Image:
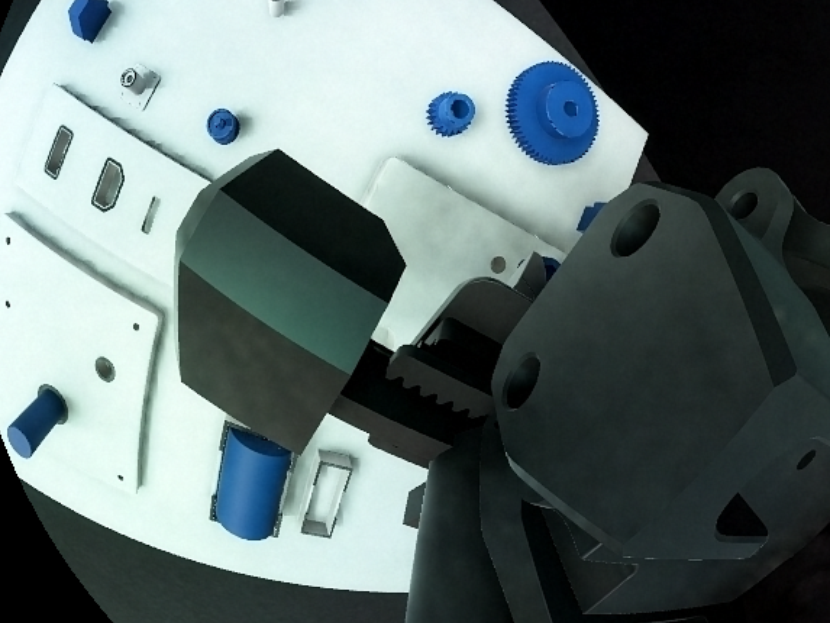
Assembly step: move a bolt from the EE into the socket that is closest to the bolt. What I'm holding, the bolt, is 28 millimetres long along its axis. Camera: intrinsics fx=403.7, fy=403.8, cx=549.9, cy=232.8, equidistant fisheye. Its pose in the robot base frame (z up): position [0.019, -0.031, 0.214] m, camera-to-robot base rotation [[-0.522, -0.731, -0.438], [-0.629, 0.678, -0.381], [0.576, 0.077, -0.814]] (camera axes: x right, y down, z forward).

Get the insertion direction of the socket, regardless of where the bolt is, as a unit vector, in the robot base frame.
[0.00, 0.00, -1.00]

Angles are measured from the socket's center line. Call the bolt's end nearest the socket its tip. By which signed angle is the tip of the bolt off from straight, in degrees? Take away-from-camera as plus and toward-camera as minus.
+13°

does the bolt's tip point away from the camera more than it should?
yes

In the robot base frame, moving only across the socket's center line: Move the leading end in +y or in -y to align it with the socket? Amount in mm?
+y, 2 mm
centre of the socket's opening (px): x=498, y=264
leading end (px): x=525, y=267
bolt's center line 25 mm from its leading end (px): x=545, y=272
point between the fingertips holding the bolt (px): x=541, y=269
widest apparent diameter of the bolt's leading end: 17 px
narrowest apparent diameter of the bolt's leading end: 16 px
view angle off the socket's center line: 29°
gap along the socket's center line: 25 mm
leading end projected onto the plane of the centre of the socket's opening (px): x=499, y=260
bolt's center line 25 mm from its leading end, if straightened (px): x=556, y=276
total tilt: 13°
